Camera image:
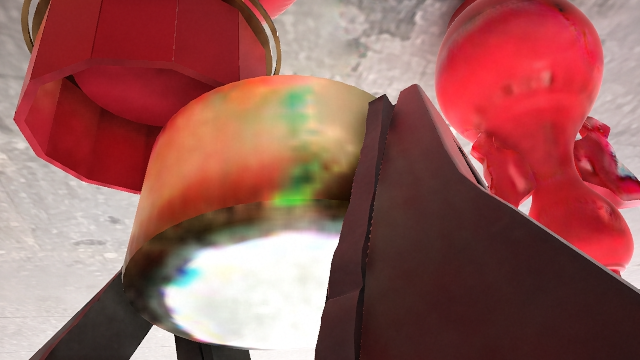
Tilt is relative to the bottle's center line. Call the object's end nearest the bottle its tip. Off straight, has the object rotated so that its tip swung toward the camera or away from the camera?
Away from the camera

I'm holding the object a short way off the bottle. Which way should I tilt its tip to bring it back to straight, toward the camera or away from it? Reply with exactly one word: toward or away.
toward

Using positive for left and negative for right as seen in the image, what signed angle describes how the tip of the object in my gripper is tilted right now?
-2°

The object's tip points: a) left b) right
b

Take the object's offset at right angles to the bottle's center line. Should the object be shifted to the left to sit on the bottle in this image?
Yes
